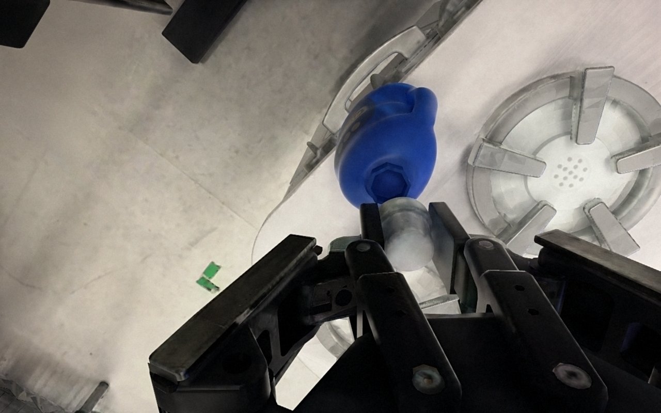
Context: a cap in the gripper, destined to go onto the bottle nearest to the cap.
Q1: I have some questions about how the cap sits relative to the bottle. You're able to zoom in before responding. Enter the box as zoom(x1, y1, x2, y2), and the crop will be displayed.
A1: zoom(320, 160, 450, 290)
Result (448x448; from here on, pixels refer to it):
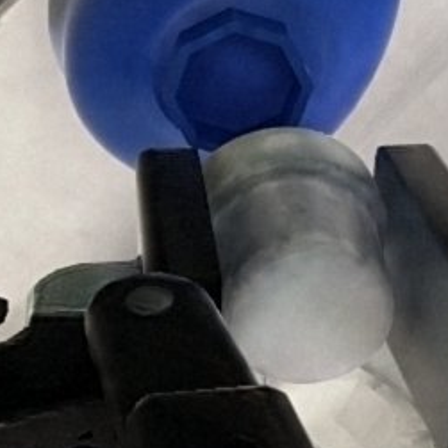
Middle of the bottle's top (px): (237, 93)
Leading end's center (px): (277, 211)
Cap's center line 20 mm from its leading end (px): (305, 300)
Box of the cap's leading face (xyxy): [179, 125, 377, 293]
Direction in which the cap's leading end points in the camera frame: [0.00, -0.47, 0.88]
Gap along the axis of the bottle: 14 mm
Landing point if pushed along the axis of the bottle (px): (268, 167)
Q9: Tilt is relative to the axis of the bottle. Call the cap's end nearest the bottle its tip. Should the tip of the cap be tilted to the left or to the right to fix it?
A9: The tip should be tilted to the right.
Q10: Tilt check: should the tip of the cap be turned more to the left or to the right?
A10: right
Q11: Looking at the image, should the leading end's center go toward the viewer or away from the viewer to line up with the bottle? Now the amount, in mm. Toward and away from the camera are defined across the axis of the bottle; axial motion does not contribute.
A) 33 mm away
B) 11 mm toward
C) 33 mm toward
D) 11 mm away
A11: B
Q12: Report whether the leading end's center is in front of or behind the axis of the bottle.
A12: Behind
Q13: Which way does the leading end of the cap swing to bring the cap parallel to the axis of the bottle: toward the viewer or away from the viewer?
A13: Away
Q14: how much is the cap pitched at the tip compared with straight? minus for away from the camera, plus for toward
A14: +6°
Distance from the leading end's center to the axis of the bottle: 11 mm
